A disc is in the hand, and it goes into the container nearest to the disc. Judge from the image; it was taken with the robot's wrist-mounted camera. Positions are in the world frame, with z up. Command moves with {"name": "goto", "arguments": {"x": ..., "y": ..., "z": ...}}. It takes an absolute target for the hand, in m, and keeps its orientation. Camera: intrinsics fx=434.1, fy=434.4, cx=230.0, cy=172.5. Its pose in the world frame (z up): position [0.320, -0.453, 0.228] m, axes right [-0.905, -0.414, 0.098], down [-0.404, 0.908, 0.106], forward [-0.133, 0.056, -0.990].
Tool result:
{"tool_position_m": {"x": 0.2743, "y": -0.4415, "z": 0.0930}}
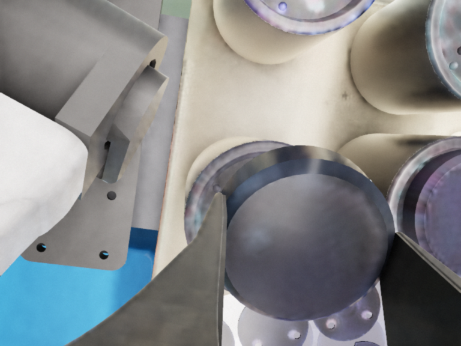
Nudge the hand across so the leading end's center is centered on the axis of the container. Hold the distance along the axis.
{"name": "goto", "arguments": {"x": 0.2741, "y": -0.4330, "z": 0.0930}}
